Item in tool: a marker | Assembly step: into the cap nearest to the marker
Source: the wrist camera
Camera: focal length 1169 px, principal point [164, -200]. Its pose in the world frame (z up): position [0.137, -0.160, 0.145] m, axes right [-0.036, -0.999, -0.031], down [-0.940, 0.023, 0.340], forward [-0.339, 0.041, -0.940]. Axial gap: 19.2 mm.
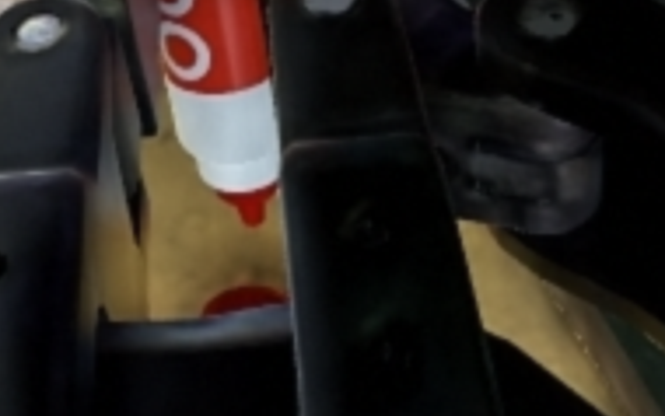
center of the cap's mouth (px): [253, 325]
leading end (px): [253, 219]
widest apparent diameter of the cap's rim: 92 px
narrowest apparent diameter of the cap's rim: 70 px
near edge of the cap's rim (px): [254, 362]
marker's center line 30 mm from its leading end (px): [222, 38]
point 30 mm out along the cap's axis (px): [251, 154]
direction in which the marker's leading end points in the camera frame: [0.17, 0.92, 0.35]
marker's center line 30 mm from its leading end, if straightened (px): [251, 34]
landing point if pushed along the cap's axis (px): [254, 325]
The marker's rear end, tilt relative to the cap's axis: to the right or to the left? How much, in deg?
left, 7°
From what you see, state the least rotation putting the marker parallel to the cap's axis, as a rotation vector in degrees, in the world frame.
[0, 1, -7]
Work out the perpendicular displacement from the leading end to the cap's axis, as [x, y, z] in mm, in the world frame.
[0.0, 0.2, -0.1]
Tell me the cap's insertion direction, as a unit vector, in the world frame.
[-1.00, 0.00, 0.00]
